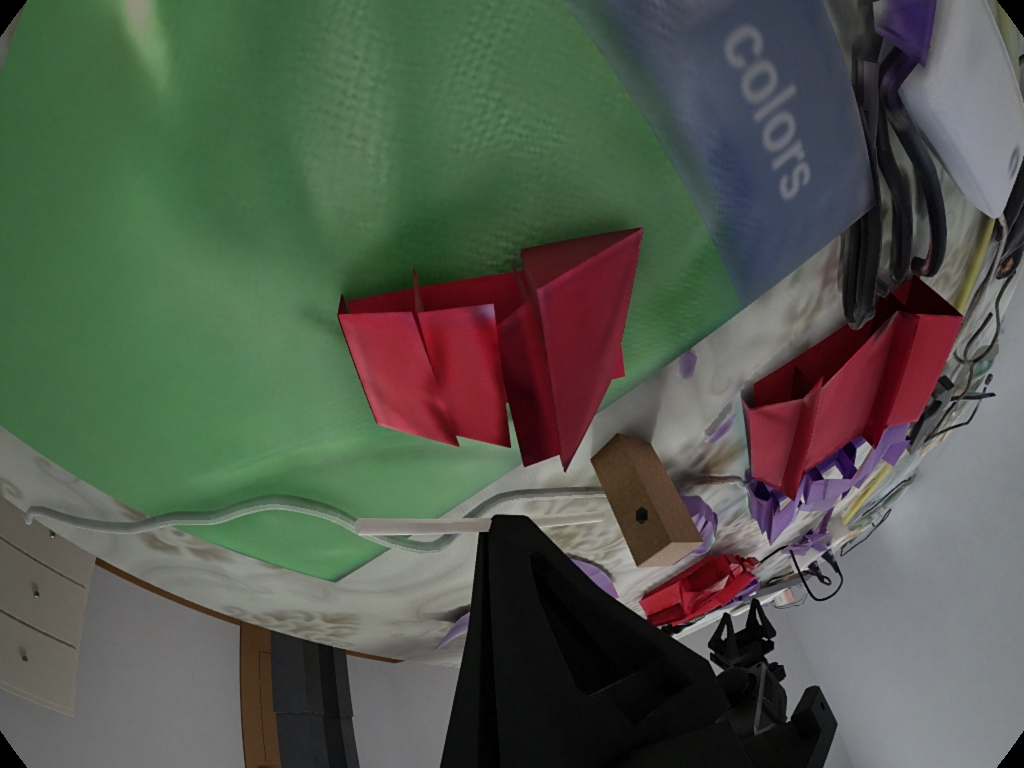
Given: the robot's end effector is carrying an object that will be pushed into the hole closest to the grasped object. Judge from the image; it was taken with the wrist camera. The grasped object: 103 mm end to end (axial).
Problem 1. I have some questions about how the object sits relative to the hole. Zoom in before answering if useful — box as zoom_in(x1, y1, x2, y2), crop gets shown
zoom_in(550, 460, 670, 580)
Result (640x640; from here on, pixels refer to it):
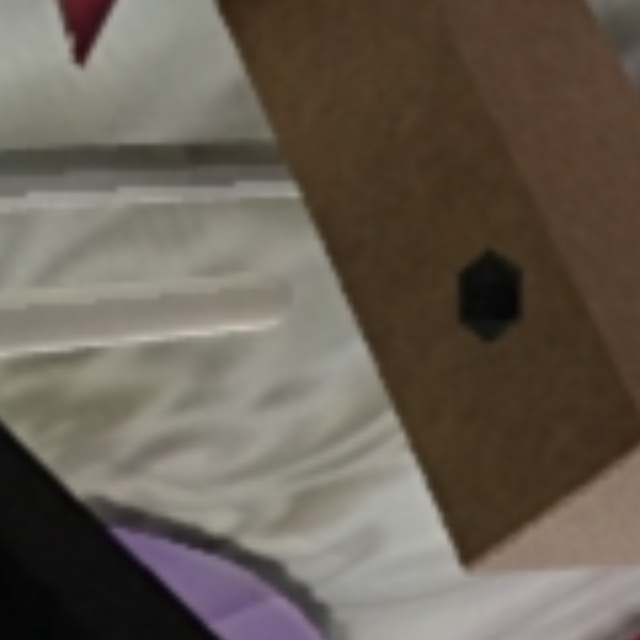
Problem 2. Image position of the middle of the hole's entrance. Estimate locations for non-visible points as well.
(489, 296)
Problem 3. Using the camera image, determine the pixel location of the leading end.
(275, 298)
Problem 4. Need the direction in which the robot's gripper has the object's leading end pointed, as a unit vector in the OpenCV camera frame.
[0.71, 0.19, 0.68]
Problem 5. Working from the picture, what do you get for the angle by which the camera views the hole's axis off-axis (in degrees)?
37
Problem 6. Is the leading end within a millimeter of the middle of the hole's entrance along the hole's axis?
no
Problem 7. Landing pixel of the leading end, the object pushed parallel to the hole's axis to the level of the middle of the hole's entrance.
(393, 310)
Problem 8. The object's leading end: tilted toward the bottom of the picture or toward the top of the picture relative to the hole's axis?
up
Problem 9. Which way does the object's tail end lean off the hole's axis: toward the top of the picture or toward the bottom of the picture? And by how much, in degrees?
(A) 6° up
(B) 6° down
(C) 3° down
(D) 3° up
B
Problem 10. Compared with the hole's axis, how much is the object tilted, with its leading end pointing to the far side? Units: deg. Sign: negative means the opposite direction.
10
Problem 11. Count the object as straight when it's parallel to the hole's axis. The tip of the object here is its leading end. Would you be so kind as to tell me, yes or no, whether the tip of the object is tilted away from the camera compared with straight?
Yes
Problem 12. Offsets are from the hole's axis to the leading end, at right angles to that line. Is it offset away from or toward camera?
Away
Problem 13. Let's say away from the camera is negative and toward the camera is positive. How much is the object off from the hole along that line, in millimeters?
-9 mm
